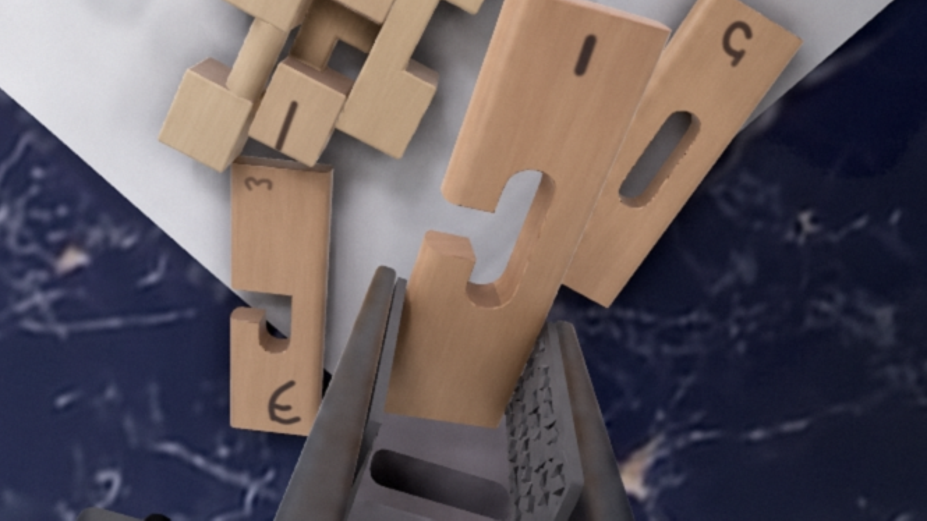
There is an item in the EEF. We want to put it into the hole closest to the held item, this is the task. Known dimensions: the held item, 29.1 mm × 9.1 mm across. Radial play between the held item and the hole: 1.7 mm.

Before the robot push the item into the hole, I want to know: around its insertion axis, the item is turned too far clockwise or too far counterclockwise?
Too far counterclockwise

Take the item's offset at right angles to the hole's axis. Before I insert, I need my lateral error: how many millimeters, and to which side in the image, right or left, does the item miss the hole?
7.0 mm, left

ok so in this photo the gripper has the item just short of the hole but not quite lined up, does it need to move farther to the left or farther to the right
farther to the right

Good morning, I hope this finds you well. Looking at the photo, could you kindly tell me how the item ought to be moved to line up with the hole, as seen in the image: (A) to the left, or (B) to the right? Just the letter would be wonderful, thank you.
B

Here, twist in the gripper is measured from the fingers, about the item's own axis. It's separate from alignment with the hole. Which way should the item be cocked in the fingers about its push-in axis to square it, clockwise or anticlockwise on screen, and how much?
clockwise, 12°

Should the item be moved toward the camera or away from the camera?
toward the camera

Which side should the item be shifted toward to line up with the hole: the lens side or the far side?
the lens side

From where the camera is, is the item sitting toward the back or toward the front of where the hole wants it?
back

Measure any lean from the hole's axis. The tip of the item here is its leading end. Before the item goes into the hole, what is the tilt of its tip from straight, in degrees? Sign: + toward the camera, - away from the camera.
-4°

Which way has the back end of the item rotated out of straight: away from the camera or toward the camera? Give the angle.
Toward the camera, 4°
